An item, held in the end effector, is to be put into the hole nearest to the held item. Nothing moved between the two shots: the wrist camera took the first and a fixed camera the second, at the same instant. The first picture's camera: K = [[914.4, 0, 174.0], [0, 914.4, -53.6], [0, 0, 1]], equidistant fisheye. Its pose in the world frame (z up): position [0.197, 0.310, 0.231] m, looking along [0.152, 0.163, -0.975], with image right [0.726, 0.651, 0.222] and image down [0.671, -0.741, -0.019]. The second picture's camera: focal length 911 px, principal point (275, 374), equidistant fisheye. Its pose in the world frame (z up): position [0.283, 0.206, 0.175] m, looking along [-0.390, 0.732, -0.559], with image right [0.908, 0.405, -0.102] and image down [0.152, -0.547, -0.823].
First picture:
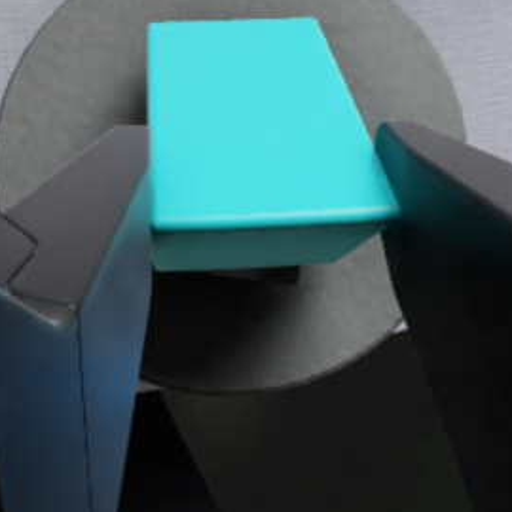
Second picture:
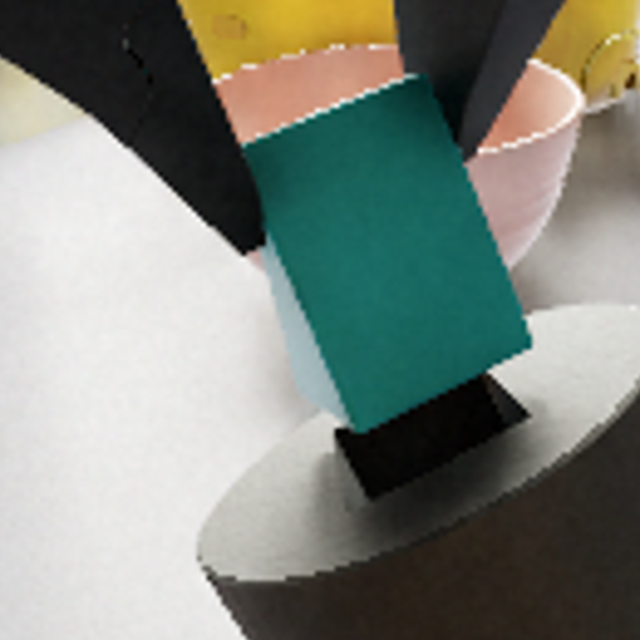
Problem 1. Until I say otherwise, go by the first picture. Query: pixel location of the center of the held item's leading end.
(239, 141)
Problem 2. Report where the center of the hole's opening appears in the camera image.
(228, 151)
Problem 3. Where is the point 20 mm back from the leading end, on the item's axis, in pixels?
(250, 103)
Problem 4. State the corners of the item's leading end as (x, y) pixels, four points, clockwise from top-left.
(146, 26), (316, 20), (338, 263), (153, 272)
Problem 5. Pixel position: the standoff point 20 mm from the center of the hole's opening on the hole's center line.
(225, 118)
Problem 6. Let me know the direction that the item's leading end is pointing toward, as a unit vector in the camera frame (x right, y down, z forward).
[-0.01, 0.46, 0.89]
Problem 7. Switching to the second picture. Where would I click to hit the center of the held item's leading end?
(405, 374)
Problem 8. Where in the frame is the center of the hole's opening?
(418, 425)
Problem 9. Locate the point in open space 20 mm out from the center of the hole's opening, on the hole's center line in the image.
(360, 315)
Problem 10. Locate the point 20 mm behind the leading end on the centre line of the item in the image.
(355, 256)
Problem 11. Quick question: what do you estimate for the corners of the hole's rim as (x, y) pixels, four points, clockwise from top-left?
(330, 431), (472, 356), (532, 416), (345, 514)
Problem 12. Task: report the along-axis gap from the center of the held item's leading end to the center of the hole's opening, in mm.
8.4
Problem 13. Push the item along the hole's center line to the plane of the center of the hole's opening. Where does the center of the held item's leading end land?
(429, 419)
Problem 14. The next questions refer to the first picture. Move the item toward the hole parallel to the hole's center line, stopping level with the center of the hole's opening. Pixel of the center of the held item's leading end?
(239, 154)
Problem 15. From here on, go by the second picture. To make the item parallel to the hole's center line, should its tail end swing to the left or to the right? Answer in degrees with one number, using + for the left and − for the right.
4.6
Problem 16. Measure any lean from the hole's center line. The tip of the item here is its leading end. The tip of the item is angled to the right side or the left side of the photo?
It is angled to the left side.
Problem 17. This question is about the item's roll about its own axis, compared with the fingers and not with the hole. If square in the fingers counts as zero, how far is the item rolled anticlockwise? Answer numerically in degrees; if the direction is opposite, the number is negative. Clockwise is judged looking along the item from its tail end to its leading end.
1.3
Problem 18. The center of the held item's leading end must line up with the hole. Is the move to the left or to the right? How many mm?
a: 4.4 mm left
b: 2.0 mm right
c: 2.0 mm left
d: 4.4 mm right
c
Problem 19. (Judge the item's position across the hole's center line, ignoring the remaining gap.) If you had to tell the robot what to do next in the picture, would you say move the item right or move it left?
I'd say move it left.
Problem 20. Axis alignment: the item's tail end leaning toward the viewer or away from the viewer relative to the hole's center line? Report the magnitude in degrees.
1.5 degrees away
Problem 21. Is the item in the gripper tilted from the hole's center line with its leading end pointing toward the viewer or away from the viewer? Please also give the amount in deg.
1.5 degrees toward
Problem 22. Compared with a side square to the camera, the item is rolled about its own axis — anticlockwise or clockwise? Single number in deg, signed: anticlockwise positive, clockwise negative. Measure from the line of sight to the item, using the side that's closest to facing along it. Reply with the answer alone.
13.7
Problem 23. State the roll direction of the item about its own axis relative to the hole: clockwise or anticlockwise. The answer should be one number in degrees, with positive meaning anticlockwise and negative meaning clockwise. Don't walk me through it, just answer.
11.7
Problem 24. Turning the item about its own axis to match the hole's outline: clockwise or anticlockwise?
clockwise
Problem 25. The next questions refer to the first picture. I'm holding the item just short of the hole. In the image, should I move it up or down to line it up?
up
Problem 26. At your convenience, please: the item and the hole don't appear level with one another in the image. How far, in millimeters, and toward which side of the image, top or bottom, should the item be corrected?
Toward the top, 0.6 mm
